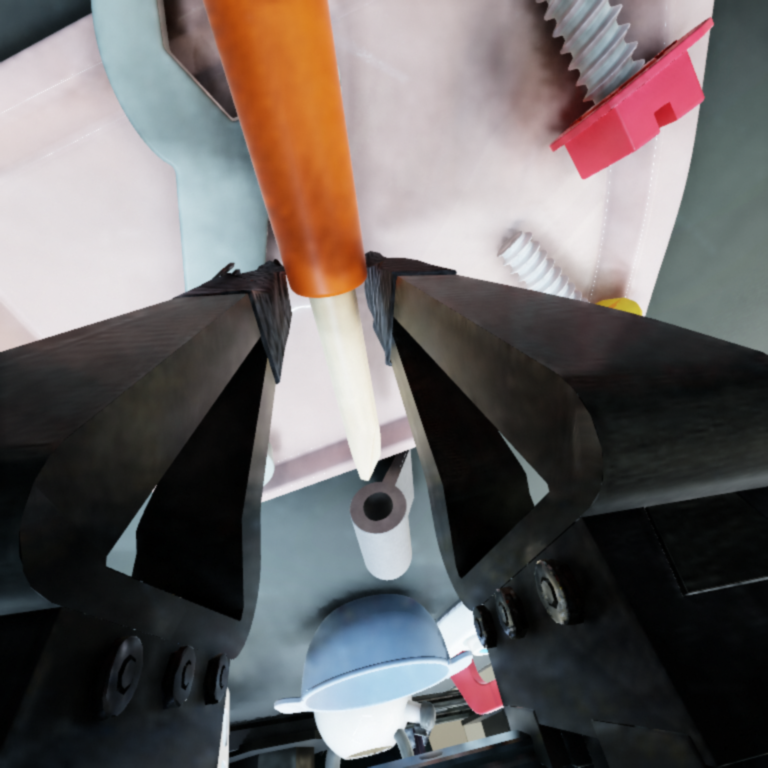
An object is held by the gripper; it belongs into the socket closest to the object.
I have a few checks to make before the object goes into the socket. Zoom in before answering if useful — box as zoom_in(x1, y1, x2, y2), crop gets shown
zoom_in(290, 330, 490, 530)
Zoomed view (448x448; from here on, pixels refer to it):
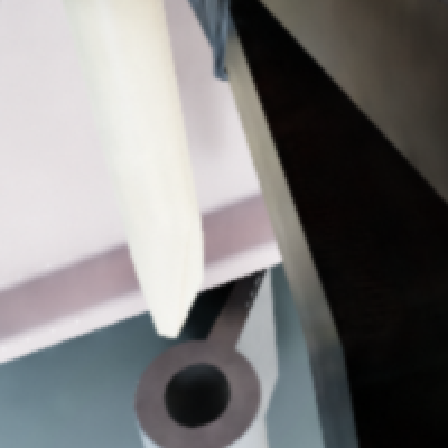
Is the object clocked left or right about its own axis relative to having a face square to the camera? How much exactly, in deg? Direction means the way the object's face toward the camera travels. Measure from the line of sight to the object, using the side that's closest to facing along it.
33° left
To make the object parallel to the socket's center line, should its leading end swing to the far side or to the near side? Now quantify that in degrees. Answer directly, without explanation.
1° to the near side
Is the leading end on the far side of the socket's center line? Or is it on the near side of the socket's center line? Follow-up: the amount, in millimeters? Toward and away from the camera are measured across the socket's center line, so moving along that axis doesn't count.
3 mm to the far side
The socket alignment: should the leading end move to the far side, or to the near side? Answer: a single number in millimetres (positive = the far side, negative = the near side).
-3
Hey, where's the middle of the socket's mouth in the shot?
(197, 394)
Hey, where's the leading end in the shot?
(181, 308)
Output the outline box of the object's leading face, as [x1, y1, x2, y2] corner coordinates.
[157, 278, 204, 340]
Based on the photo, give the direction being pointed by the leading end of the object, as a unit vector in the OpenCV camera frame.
[0.11, 0.77, 0.63]
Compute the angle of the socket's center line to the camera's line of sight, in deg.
32
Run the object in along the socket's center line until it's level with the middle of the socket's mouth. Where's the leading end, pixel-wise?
(196, 382)
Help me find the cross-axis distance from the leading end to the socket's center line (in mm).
3
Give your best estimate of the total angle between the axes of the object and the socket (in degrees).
1
